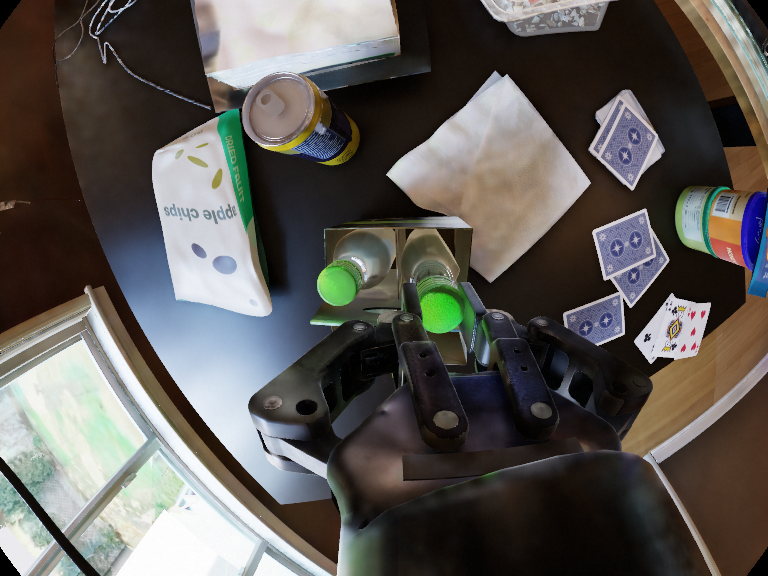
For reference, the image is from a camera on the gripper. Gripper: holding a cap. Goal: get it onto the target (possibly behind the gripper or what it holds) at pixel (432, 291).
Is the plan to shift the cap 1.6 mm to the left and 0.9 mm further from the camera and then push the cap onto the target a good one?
Not yet. Swing the cap's back end 7 deg to the left and 3 deg nearer to the camera, pivoting on its leading end. Then make that move, and push it straight on.
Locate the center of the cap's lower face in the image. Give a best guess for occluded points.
x=435, y=298
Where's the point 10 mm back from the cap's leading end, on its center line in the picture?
x=438, y=305
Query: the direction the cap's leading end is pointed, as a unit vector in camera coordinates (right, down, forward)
[-0.01, -0.32, 0.95]
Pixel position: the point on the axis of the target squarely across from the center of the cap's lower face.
x=432, y=300
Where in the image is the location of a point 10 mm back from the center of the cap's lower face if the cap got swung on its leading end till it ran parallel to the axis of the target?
x=436, y=304
